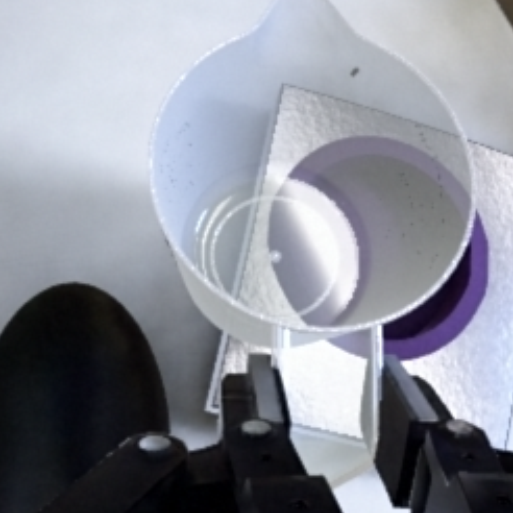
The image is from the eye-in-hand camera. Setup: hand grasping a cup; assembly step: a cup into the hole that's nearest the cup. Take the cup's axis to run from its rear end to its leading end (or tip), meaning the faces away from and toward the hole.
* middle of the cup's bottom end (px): (274, 257)
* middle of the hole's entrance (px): (384, 244)
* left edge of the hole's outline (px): (288, 240)
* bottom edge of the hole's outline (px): (389, 342)
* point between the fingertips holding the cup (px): (317, 388)
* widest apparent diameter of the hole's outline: 194 px
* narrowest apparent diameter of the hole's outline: 171 px
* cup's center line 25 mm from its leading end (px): (284, 236)
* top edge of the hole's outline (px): (376, 154)
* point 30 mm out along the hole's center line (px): (412, 220)
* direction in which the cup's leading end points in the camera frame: [0.03, 0.10, 0.99]
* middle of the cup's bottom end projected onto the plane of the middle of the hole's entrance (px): (272, 260)
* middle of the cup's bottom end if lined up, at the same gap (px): (388, 241)

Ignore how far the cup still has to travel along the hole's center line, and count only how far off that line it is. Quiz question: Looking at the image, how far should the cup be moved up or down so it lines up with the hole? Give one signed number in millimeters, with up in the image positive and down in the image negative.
+7.7 mm

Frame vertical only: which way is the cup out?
Toward the bottom

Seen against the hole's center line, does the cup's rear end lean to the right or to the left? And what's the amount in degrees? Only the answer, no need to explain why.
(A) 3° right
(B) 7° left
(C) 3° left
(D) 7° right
C

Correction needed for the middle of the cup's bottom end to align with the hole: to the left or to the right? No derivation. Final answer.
right
